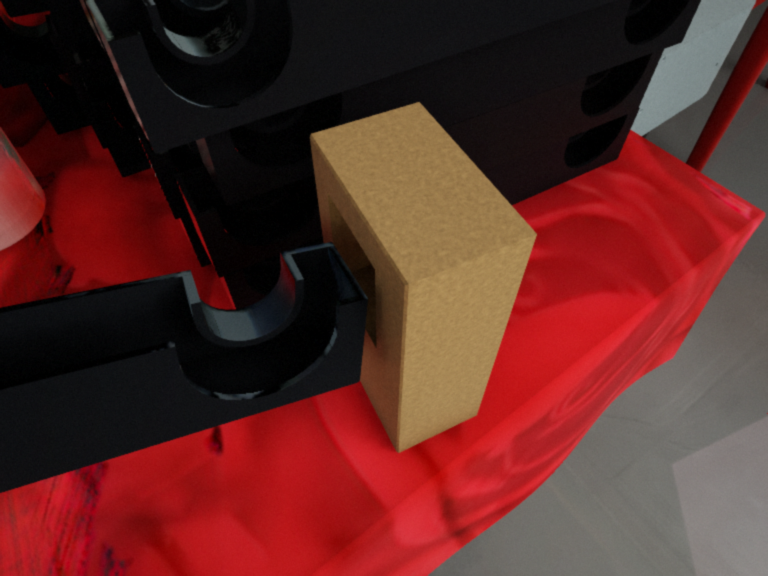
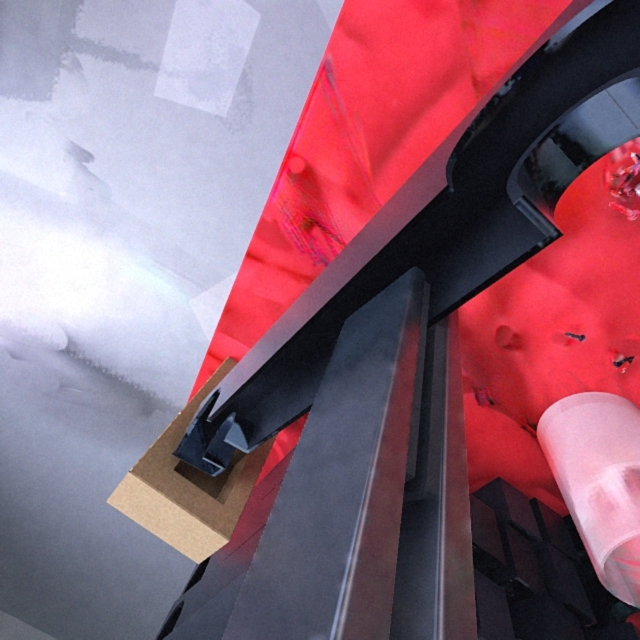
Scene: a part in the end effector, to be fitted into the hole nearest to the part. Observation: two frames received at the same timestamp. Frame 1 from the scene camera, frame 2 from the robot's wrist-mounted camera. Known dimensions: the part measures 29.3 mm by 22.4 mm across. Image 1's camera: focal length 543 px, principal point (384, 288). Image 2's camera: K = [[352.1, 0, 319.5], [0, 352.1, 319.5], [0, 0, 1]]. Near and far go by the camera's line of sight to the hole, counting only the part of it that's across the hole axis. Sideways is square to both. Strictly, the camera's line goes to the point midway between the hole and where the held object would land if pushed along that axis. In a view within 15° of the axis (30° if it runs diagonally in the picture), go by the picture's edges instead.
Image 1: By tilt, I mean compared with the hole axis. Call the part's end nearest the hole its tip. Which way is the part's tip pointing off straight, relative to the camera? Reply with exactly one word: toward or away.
away

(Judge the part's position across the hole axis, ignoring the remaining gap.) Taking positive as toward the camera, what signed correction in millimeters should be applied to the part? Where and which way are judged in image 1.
-5.0 mm

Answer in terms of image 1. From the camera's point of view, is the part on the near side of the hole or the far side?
The near side.

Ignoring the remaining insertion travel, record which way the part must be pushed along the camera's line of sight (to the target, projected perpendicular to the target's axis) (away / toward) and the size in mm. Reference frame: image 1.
Away, 5.0 mm

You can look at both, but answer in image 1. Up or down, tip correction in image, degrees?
Up 7.2°

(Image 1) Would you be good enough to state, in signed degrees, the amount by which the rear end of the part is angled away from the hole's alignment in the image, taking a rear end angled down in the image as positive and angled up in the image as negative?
-7.2°

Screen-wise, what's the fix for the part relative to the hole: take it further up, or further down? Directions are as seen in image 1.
Take it further up on the screen.

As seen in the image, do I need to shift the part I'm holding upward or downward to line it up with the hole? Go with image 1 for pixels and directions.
upward
